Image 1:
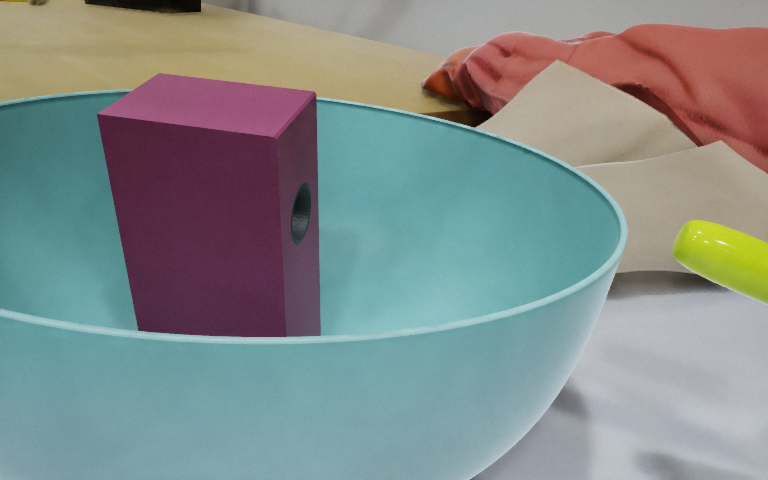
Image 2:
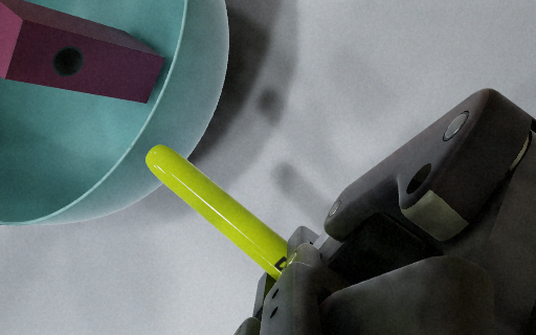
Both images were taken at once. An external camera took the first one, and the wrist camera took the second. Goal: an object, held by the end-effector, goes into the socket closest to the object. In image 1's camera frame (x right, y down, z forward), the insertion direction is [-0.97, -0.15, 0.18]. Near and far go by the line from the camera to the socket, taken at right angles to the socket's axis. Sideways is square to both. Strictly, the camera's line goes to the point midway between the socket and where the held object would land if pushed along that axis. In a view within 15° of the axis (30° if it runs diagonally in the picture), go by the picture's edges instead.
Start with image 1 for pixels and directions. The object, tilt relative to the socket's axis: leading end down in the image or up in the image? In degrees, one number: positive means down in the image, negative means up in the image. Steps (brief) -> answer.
Leading end at (679, 237)
10 mm back along its center line: (725, 256)
If it were straight, that would be at (730, 244)
The difference has a component of 12.5 px down in the image
At about 4.8 px/mm, that's 12.5 / 4.8 = 2.6 mm
Its rear end leans asin(2.6 / 10) = 15° that way, so its leading end points up in the image
Answer: -15
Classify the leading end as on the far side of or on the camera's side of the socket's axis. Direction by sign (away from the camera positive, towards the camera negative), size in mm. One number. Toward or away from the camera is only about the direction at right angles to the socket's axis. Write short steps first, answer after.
Image 1: leading end at (679, 237), socket at (301, 213)
Image 2: leading end at (153, 153), socket at (68, 61)
Let g be the gap along the axis, d the offset away from image 1's camera, and s the offset downward in image 1
s ≈ -7.0 mm
In image 1 it looks 79.0 mm out along the axis: 0.96 g + 0.29 d + 0.01 s = 79.0
In image 2 it looks 6.0 mm across the axis (down is positive): -1.0 d + 0.1 s = 6.0
Solving: g = 84.4 mm, d = -6.7 mm
Answer: -6.7
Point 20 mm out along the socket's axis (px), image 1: (382, 225)
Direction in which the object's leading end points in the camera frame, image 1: [-0.91, -0.40, 0.13]
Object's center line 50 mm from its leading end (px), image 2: (256, 238)
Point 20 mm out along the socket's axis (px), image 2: (89, 79)
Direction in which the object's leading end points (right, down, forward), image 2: [-0.76, -0.58, 0.30]
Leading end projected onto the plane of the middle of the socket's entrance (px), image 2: (47, 62)
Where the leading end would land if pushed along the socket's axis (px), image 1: (297, 183)
